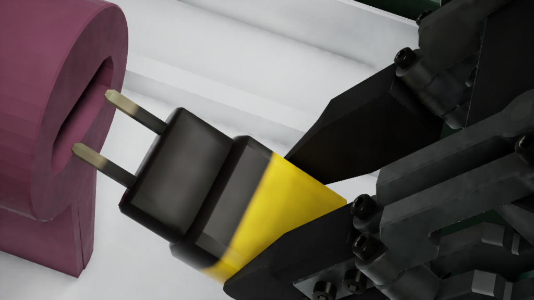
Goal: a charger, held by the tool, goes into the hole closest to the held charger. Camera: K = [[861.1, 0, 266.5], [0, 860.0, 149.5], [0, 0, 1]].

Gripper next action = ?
Swing the charger's back end 14 deg toward the top of the picture and 21 deg toward the viewer, pivoting on its leading end. Shift the charger 2 mm away from the viewer. Then push it straight in.
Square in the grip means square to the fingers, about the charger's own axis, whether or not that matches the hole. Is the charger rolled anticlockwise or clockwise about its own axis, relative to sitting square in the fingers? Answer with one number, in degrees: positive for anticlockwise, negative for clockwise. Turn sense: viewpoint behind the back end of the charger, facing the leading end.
+16
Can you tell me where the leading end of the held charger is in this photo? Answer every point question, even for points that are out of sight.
[89, 118]
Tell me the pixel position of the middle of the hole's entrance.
[83, 114]
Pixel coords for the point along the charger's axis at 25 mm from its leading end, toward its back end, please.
[167, 167]
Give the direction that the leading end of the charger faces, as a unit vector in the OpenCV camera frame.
[-0.81, -0.53, -0.26]
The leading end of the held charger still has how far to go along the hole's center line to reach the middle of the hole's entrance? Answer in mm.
3 mm
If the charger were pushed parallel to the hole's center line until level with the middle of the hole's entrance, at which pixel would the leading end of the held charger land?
[80, 115]
